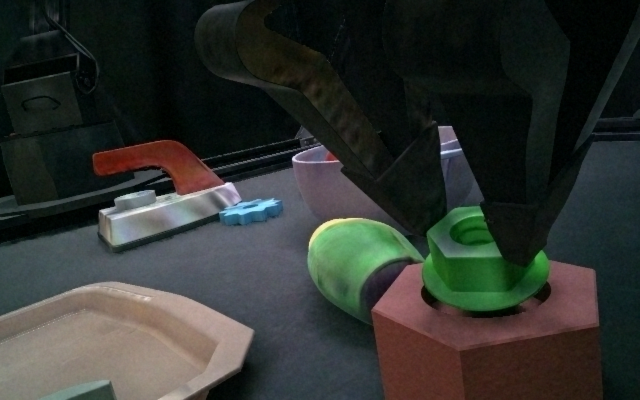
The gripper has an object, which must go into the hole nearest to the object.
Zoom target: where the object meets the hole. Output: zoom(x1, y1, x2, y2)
zoom(360, 120, 640, 400)
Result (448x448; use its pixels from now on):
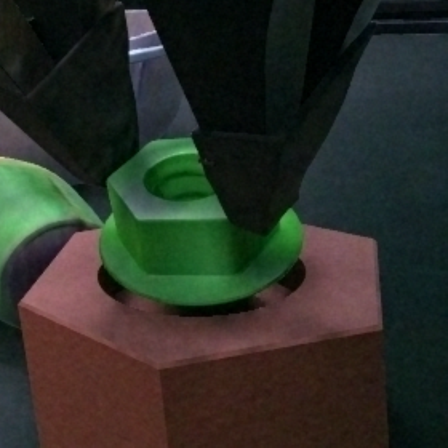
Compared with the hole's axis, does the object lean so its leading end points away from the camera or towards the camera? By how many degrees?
17 degrees away
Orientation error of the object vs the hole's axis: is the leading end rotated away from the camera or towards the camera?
Away
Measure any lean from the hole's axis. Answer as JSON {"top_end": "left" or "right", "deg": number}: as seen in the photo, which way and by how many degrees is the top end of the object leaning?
{"top_end": "left", "deg": 2}
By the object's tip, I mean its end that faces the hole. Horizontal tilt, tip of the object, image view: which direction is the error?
Right
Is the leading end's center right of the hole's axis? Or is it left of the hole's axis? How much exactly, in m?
0.000 m
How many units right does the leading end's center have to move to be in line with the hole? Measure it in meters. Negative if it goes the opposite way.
0.000
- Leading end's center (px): (196, 238)
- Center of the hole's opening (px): (197, 269)
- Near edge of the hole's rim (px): (201, 316)
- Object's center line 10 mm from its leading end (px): (189, 191)
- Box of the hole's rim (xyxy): [97, 232, 305, 316]
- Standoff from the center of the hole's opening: 0.006 m
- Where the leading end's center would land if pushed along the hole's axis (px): (199, 270)
